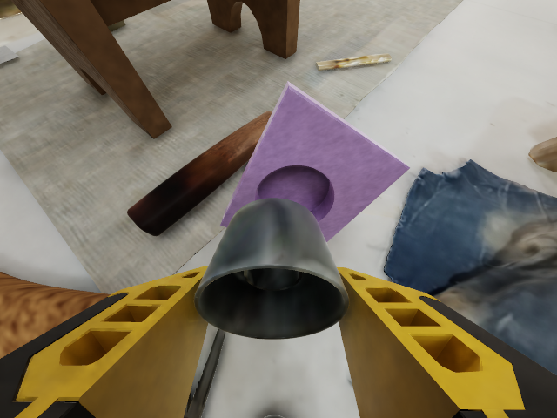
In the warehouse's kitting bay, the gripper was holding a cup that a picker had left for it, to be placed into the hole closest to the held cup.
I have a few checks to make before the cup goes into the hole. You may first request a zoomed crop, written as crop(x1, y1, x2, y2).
crop(150, 150, 400, 400)
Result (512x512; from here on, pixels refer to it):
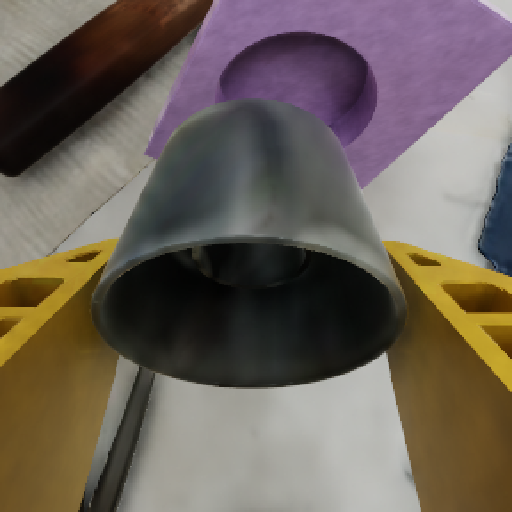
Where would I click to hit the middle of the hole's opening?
(295, 106)
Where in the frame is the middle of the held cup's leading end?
(254, 170)
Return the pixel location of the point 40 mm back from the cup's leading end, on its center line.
(250, 312)
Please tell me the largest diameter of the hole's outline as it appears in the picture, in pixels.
163 px
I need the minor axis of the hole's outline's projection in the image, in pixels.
129 px
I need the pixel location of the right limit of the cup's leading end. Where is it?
(344, 167)
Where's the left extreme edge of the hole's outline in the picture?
(215, 108)
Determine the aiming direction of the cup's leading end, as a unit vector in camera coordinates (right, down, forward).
[0.00, -0.60, 0.80]
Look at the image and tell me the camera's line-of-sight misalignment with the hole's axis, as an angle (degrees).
38°
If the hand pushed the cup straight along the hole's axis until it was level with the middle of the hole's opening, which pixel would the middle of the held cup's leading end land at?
(256, 98)
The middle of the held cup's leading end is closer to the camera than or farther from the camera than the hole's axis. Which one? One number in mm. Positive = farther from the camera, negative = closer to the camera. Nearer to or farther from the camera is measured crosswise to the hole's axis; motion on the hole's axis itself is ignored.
-3.8
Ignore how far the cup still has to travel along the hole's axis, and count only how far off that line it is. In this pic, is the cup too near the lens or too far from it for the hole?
Too near
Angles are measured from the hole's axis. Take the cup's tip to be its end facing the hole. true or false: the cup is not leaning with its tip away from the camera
false
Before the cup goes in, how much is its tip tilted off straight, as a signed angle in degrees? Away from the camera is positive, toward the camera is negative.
+3°
